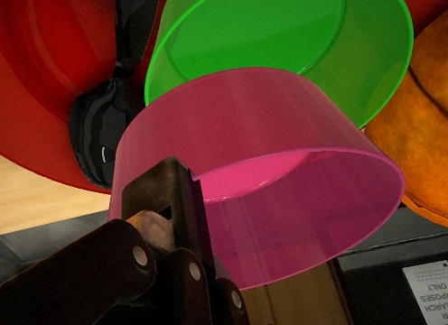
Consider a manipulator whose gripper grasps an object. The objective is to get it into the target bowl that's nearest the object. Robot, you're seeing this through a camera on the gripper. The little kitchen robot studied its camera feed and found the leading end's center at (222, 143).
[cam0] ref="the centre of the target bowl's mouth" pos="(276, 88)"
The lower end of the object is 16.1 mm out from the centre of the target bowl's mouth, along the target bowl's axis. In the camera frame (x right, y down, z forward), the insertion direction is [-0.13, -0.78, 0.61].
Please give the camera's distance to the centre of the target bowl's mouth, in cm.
21.3 cm

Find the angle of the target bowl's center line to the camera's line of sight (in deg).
47°

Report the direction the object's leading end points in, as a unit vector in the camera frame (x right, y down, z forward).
[-0.20, -0.81, 0.55]

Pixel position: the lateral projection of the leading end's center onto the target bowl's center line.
(286, 113)

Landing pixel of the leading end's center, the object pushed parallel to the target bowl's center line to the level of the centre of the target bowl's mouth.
(215, 117)

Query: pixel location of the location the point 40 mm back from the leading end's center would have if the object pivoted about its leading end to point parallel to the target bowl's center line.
(241, 219)

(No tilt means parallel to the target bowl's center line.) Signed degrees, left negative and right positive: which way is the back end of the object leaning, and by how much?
+3°

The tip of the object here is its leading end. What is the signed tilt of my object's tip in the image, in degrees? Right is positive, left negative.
-3°

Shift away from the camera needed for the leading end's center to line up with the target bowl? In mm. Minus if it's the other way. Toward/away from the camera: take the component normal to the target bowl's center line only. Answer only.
-6

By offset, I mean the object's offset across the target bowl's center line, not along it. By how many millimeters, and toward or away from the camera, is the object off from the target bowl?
6 mm away from the camera.

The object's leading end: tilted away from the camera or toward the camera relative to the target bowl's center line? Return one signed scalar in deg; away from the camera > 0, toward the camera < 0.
-5

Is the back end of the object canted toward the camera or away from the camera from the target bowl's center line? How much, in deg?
away, 5°
